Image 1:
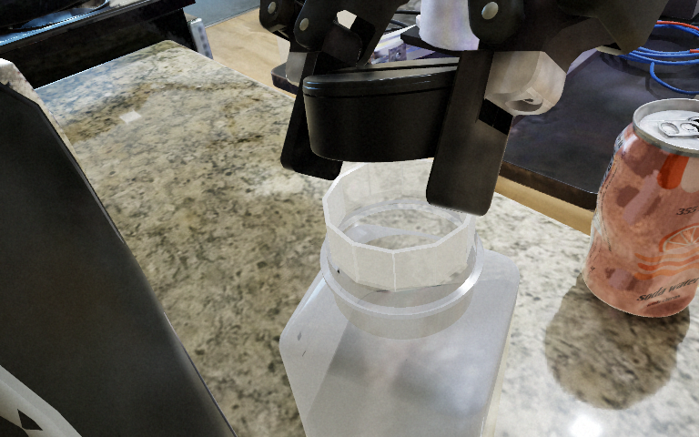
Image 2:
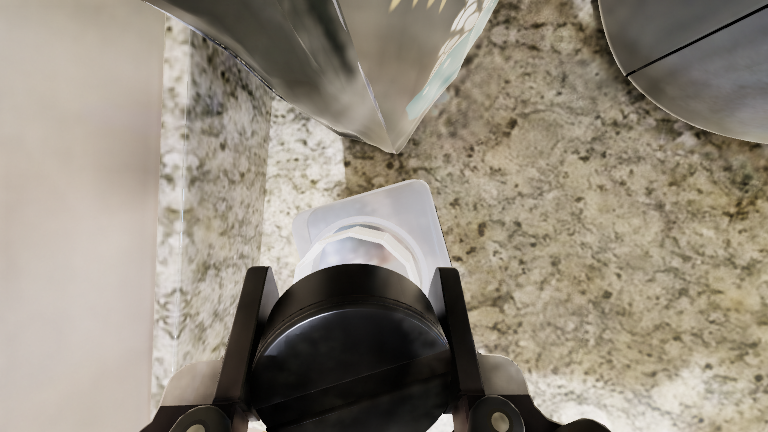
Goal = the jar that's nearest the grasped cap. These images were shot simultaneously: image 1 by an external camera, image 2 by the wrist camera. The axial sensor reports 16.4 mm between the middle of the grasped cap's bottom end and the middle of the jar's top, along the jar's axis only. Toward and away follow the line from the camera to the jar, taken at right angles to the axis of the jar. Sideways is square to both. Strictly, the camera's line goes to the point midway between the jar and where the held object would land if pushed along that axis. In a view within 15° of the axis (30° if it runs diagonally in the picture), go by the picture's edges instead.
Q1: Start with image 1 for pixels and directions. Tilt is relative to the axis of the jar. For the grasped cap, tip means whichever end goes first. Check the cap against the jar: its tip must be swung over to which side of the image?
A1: Left
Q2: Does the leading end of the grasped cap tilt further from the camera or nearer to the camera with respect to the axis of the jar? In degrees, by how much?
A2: 20 deg nearer
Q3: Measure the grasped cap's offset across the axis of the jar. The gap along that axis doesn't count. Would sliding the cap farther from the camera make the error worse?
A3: Yes
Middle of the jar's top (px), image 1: (397, 199)
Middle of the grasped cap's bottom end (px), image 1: (400, 139)
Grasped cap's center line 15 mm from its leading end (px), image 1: (396, 87)
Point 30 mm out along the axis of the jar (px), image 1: (393, 111)
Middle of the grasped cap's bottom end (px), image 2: (353, 337)
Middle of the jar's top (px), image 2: (353, 297)
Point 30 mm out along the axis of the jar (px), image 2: (329, 335)
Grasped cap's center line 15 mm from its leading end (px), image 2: (354, 375)
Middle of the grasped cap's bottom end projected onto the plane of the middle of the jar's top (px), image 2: (363, 316)
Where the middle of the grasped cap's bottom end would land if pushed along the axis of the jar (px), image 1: (402, 183)
